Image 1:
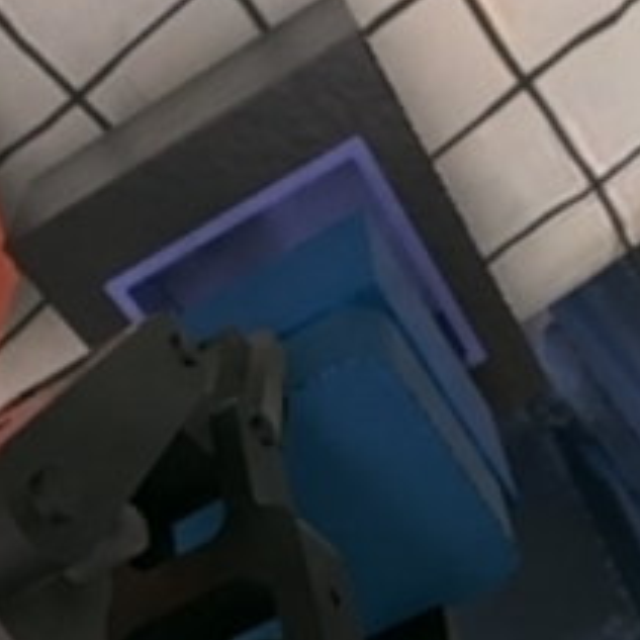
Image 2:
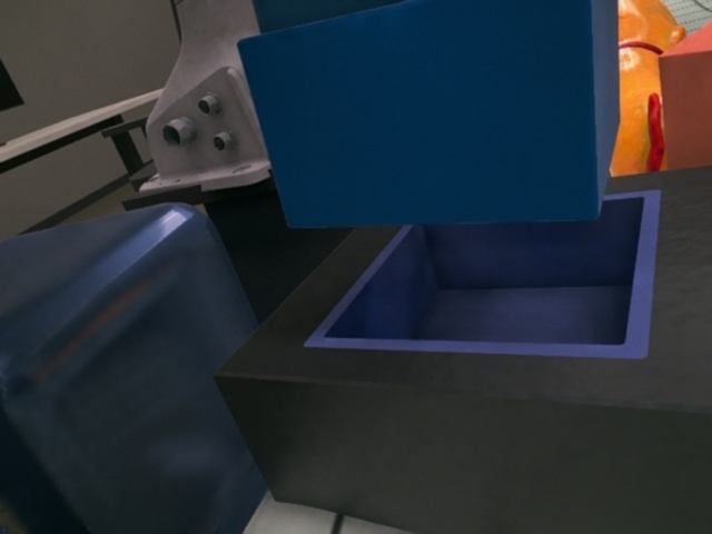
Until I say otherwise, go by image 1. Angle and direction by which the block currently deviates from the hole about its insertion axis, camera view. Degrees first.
2° counterclockwise
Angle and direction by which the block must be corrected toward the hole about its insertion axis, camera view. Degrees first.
2° clockwise
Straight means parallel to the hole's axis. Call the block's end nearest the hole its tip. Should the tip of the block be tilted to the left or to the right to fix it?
The tip should be tilted to the left.
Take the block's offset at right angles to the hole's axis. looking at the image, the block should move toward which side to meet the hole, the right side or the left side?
the left side
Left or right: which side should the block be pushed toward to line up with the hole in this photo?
left
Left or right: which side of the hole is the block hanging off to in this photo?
right
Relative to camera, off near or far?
Far
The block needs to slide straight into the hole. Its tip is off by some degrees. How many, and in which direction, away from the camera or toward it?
3 degrees, away from the camera.
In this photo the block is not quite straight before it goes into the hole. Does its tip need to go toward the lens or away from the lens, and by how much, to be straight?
Toward the lens, 3°
